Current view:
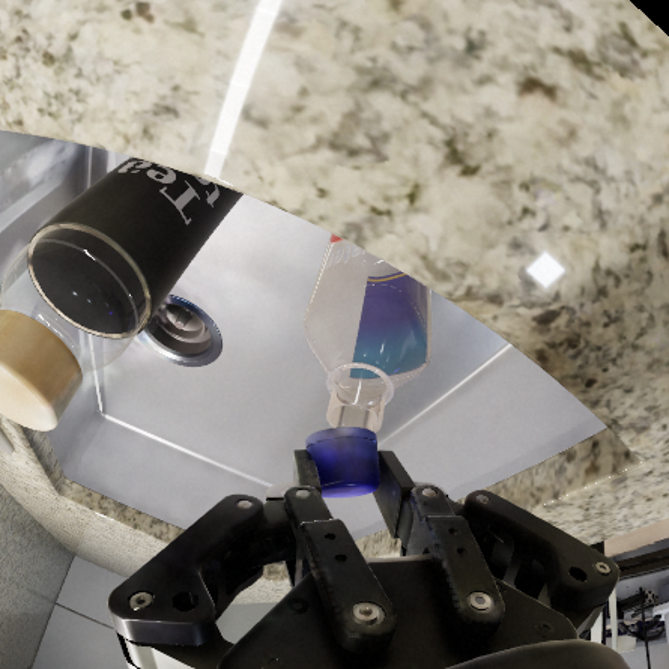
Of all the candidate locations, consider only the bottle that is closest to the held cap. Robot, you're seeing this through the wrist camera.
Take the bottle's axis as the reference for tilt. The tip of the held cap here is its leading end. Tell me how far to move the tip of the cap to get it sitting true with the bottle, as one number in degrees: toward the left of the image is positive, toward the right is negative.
-15°

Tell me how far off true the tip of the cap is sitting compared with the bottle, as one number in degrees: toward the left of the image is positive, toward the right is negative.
15°

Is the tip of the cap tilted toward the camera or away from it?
toward

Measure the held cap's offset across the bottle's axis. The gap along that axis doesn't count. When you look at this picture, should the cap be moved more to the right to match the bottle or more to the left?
right

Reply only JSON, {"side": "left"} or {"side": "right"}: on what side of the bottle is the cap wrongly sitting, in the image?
{"side": "left"}
